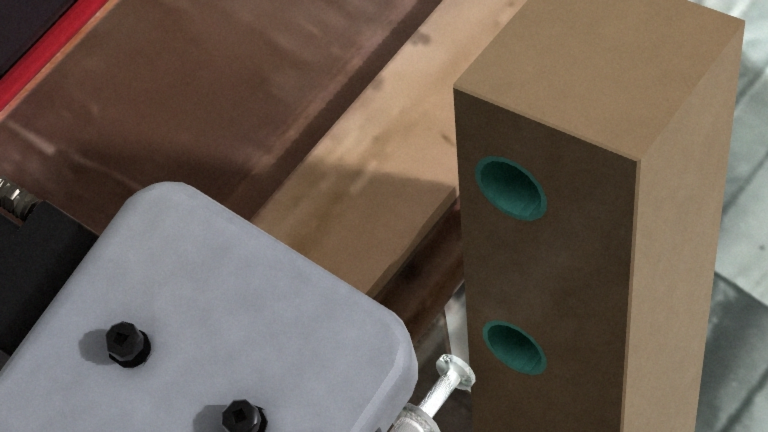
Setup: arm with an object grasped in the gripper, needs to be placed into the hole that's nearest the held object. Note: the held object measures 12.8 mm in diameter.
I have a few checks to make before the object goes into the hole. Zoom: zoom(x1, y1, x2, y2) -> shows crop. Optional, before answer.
zoom(400, 242, 590, 432)
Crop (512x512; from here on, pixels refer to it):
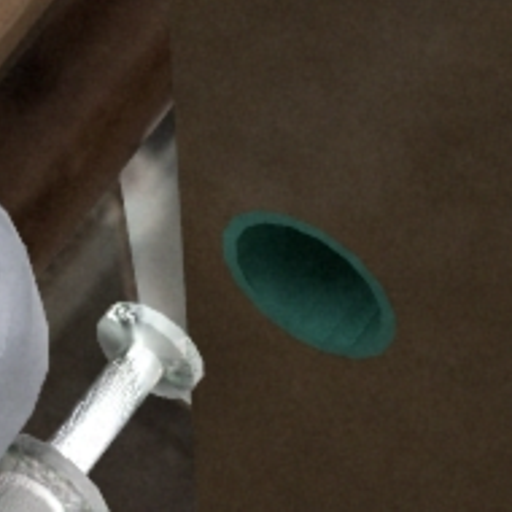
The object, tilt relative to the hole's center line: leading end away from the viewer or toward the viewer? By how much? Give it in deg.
away, 0.8°
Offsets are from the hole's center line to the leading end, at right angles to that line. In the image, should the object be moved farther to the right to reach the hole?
Yes
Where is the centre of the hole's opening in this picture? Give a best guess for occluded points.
x=308, y=285
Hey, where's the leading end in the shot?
x=154, y=344
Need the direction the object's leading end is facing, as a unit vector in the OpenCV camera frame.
[0.56, -0.64, 0.53]
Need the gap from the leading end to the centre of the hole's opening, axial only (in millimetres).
12.7 mm
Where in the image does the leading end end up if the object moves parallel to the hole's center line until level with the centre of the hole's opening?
x=232, y=243
